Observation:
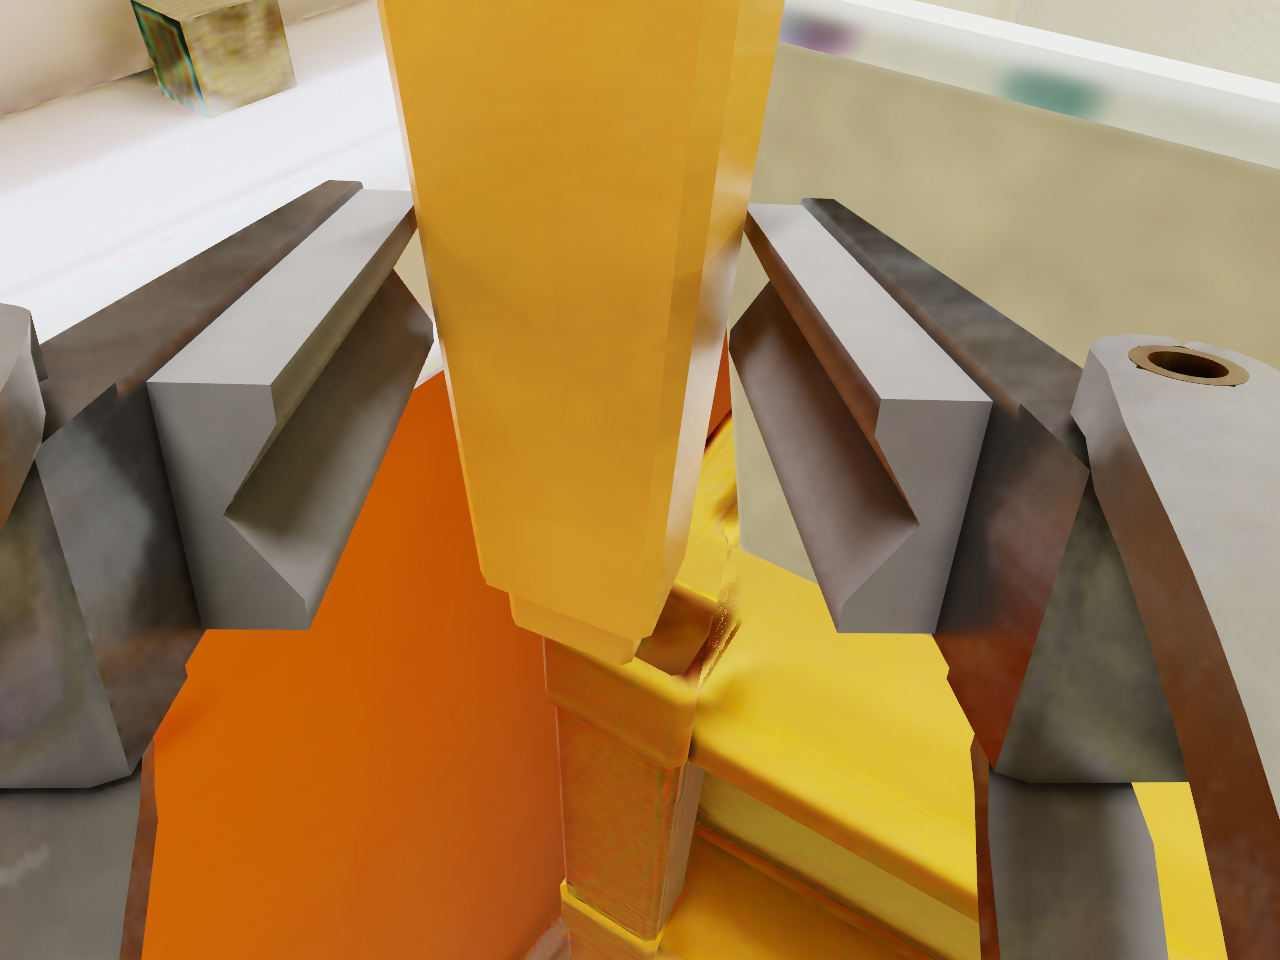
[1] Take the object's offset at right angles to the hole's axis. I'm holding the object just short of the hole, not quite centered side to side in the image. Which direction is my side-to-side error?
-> Leftward.
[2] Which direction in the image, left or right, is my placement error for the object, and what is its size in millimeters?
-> Left, 12.0 mm
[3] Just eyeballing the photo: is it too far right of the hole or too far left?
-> It's too far left.
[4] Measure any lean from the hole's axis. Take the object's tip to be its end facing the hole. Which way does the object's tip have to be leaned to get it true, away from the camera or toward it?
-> Toward
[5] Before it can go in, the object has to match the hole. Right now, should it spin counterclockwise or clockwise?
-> clockwise
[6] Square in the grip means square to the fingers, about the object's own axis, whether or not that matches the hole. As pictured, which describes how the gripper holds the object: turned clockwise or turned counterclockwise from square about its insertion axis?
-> It's held turned clockwise from square.
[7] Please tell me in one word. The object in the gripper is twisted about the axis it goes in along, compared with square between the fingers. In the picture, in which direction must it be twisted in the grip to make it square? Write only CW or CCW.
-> CCW
